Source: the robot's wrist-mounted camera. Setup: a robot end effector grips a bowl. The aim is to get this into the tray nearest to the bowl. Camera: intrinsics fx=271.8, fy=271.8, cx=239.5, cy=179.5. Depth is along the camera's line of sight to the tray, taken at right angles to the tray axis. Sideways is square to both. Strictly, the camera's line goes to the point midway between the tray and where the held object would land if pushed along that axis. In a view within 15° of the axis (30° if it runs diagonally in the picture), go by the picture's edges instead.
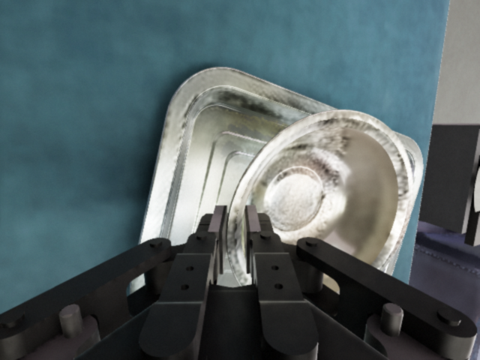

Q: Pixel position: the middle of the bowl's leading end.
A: x=294, y=199

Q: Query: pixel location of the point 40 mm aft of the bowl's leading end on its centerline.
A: x=327, y=220

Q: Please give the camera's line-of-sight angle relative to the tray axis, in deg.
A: 43 deg

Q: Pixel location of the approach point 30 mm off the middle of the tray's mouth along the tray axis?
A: x=335, y=236

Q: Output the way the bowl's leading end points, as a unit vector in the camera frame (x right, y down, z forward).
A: [-0.33, -0.25, 0.91]

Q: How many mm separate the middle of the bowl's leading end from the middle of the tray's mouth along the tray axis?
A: 4.9 mm

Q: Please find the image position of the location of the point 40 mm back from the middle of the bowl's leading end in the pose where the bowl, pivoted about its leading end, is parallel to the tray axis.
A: x=332, y=216

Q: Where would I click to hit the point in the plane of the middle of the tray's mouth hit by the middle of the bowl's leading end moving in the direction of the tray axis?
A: x=290, y=197

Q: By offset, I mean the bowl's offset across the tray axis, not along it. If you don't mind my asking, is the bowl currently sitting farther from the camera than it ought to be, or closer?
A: closer

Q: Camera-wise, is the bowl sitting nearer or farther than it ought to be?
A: nearer

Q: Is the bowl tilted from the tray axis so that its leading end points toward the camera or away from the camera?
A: Away

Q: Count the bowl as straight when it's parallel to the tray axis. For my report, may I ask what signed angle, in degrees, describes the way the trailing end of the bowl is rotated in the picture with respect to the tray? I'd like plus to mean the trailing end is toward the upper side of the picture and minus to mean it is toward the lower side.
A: -5°

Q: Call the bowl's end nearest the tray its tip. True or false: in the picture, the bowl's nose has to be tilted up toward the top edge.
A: False
